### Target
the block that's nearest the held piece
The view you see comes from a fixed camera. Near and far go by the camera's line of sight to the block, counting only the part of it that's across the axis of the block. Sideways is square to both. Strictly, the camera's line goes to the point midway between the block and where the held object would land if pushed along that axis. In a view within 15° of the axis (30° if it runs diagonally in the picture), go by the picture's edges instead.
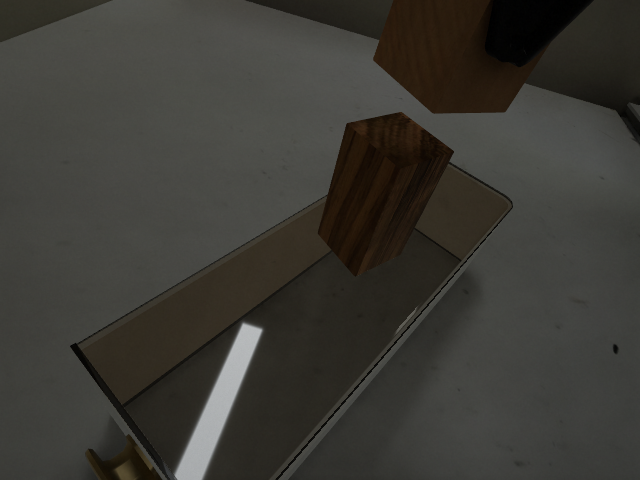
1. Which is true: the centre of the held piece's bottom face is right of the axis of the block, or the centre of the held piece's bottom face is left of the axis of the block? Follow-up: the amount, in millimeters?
5.0 mm right
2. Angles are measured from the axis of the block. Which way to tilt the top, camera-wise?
Toward the camera.
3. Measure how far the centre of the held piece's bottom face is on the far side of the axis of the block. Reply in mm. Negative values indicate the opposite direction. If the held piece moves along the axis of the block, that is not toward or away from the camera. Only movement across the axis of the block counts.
-12.9
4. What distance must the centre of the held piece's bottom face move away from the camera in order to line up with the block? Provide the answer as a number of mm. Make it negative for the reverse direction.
12.9
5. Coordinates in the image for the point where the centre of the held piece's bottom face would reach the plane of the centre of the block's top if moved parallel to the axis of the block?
[407, 159]
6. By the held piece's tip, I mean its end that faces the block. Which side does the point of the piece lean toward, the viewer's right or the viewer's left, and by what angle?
The viewer's left, 3.3°
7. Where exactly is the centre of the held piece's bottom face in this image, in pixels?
[438, 86]
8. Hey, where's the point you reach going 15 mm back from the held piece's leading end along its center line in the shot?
[464, 32]
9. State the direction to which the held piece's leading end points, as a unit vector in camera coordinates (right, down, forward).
[-0.25, 0.68, 0.69]
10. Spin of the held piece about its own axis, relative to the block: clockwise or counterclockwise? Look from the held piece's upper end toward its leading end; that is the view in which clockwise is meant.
clockwise
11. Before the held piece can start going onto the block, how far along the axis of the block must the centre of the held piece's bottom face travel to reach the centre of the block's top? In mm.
25.5 mm
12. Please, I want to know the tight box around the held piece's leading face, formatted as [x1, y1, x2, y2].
[371, 60, 505, 114]
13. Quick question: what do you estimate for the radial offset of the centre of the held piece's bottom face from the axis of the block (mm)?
13.9
